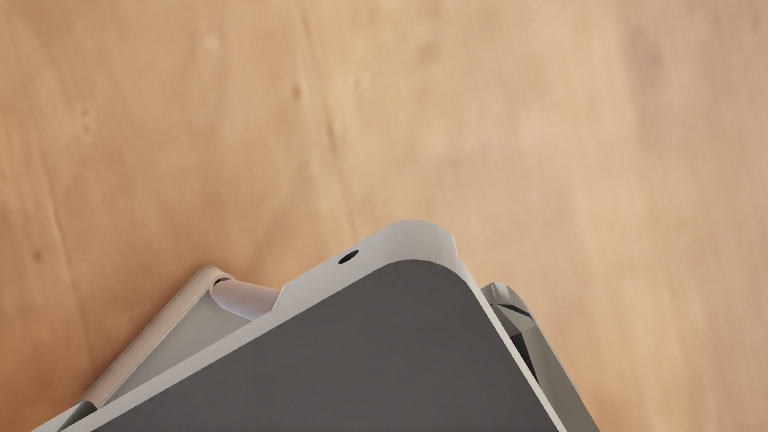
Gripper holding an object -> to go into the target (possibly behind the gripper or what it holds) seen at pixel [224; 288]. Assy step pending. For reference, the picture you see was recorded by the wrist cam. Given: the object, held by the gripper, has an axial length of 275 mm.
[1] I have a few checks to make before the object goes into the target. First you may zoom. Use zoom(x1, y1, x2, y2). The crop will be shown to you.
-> zoom(150, 240, 250, 340)
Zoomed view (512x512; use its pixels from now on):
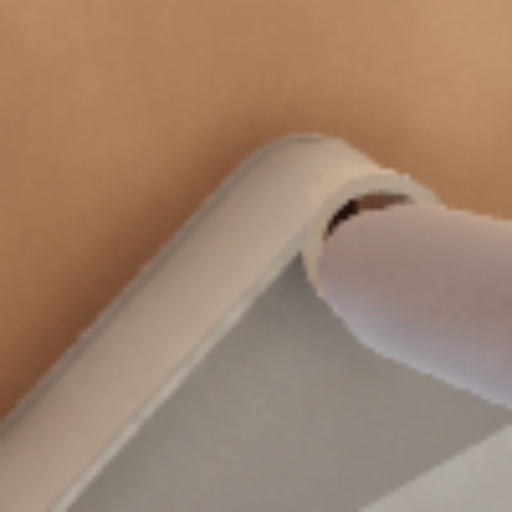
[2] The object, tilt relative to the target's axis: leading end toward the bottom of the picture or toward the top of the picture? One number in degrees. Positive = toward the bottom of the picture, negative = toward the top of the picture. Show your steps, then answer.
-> Leading end at (377, 268)
50 mm back along its center line: (485, 303)
If it were straight, that would be at (466, 313)
The difference has a component of 9.3 px toward the top of the picture
At about 10.7 px/mm, that's 9.3 / 10.7 = 0.9 mm
Its back end leans asin(0.9 / 50) = 1° that way, so its leading end points toward the bottom of the picture
So: 1
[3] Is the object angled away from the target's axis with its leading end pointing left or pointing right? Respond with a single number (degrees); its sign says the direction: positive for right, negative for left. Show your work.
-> Leading end at (377, 268)
50 mm back along its center line: (485, 303)
If it were straight, that would be at (466, 313)
The difference has a component of 18.7 px right
At about 10.7 px/mm, that's 18.7 / 10.7 = 1.7 mm
Its back end leans asin(1.7 / 50) = 2° that way, so its leading end points left
So: -2
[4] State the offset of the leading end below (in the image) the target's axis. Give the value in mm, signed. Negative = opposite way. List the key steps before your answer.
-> Leading end at (377, 268), target at (381, 247)
Gap along the axis ≈ 20.2 mm
Pushed straight in, it lands at (346, 253)
Its miss has a component of 5.3 px toward the bottom of the picture
Scale that way ≈ 8.94 px/mm
Offset = 5.3 / 8.94 = 0.6 mm
So: 0.6
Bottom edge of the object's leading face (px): (377, 328)
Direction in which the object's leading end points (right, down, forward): [-0.41, 0.03, 0.91]
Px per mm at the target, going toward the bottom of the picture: 8.9
